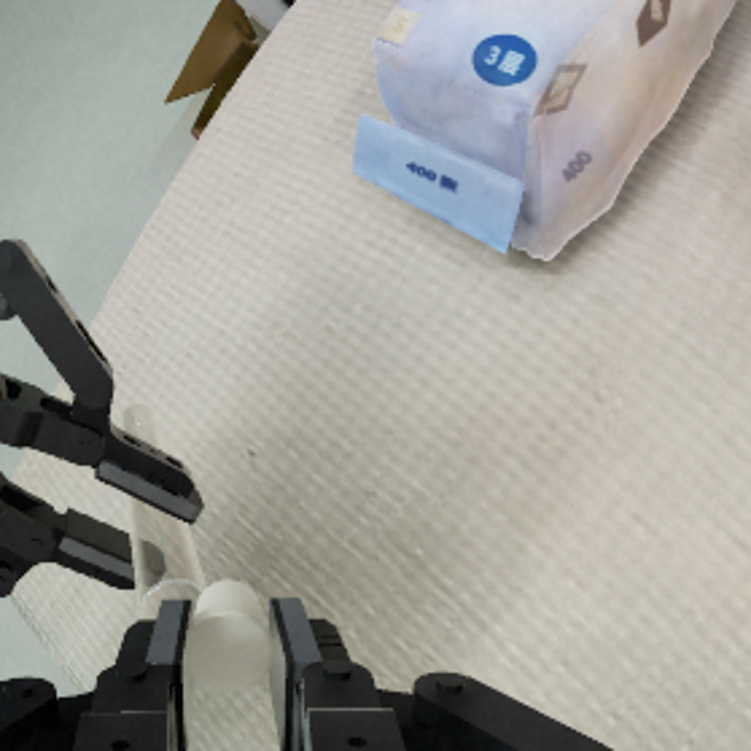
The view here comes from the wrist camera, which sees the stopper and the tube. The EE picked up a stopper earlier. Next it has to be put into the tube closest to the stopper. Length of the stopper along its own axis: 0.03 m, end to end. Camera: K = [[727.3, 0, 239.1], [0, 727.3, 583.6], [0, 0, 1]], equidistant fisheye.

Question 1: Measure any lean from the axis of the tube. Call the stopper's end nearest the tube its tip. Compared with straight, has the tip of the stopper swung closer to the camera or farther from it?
farther

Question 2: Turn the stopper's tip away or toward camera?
toward

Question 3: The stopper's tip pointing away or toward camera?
away

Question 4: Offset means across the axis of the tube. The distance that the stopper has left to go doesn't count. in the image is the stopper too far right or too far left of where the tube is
too far right

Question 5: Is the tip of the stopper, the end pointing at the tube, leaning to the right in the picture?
Yes

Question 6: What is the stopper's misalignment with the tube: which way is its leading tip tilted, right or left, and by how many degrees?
Right, 6 degrees

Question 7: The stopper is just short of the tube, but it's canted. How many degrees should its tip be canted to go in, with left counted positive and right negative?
+6°

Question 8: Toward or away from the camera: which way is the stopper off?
Toward the camera
